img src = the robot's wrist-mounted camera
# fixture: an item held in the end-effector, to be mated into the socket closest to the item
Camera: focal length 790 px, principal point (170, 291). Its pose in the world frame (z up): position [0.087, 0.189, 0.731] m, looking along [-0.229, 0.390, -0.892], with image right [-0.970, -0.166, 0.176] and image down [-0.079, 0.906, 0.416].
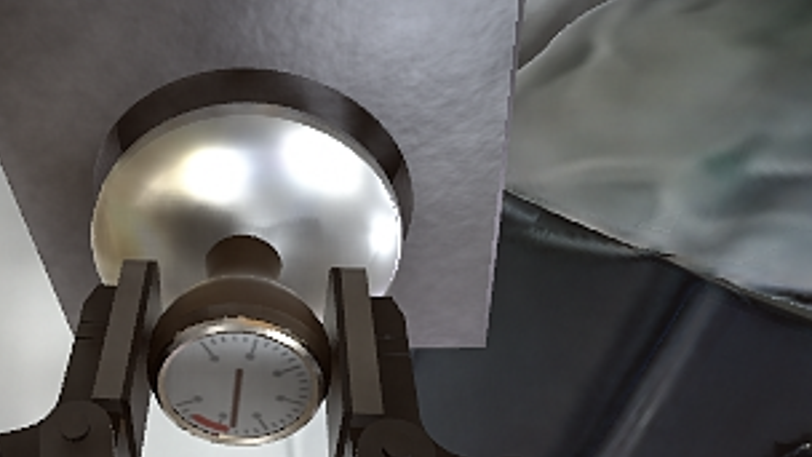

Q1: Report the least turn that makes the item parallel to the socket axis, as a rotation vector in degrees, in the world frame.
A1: [-8, 2, 1]

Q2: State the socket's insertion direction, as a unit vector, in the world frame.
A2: [-0.25, -0.40, -0.88]

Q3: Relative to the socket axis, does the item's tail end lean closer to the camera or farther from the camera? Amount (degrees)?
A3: Closer, 8°

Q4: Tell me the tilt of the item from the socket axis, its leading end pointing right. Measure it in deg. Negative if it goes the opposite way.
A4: -3

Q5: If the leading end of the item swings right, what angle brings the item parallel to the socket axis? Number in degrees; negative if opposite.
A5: 3

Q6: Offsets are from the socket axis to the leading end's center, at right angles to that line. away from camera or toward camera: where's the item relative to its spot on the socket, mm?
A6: away from camera, 3.9 mm

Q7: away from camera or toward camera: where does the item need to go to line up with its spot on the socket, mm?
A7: toward camera, 3.9 mm

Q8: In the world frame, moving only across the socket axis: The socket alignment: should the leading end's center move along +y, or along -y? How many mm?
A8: -y, 3.5 mm
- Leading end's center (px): (244, 245)
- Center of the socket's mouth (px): (247, 210)
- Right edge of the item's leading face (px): (397, 260)
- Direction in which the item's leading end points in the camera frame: [0.10, -0.62, 0.78]
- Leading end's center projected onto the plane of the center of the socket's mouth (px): (247, 222)
